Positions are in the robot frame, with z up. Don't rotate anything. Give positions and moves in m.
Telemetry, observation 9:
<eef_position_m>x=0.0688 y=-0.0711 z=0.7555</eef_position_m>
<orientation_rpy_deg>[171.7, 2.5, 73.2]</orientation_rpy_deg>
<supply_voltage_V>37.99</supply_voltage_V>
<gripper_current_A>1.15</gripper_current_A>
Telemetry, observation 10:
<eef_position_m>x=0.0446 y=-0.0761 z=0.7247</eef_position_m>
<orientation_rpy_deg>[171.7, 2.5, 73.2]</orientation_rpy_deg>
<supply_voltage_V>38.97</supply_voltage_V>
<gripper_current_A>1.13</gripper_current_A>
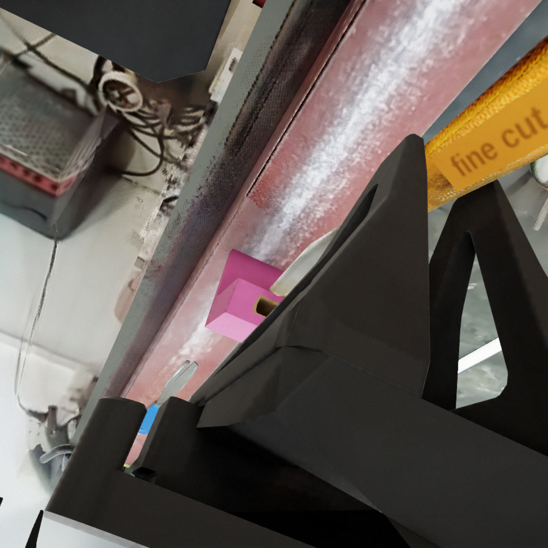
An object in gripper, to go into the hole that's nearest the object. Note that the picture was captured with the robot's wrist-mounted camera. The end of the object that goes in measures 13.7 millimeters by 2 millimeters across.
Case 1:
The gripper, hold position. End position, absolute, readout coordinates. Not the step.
x=0.0446 y=-0.0761 z=0.7247
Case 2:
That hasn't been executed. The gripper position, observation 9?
x=0.0688 y=-0.0711 z=0.7555
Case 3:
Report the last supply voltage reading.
38.97 V
